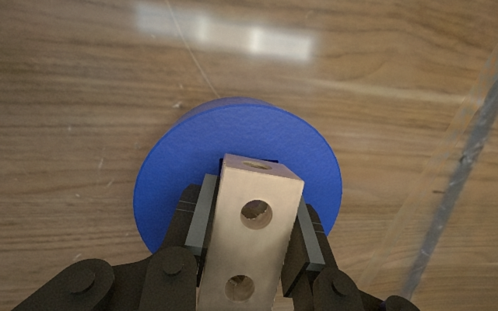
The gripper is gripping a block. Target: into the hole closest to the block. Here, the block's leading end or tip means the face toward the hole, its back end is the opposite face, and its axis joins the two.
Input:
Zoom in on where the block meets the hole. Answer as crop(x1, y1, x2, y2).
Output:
crop(130, 51, 390, 311)
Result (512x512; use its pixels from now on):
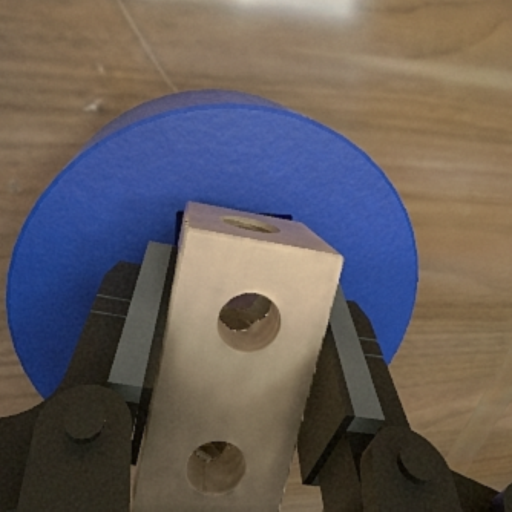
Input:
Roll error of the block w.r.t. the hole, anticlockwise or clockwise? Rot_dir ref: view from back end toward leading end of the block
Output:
clockwise
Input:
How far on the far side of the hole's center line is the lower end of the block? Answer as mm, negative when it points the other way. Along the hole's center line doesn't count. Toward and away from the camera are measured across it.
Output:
-7
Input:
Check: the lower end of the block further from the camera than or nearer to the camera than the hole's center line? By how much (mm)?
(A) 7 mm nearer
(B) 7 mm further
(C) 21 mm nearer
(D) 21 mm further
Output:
A
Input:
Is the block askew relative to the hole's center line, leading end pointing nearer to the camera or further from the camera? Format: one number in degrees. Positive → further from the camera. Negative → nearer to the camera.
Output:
10.4
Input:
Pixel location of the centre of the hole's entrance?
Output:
(226, 312)
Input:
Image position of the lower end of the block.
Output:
(221, 326)
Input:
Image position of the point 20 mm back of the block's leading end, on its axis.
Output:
(227, 369)
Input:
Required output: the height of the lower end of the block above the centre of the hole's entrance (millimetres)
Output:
16
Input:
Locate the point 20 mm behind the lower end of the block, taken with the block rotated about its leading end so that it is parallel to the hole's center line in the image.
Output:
(232, 383)
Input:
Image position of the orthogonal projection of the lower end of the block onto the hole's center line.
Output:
(234, 348)
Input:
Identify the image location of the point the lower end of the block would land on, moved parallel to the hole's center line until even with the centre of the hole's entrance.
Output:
(214, 293)
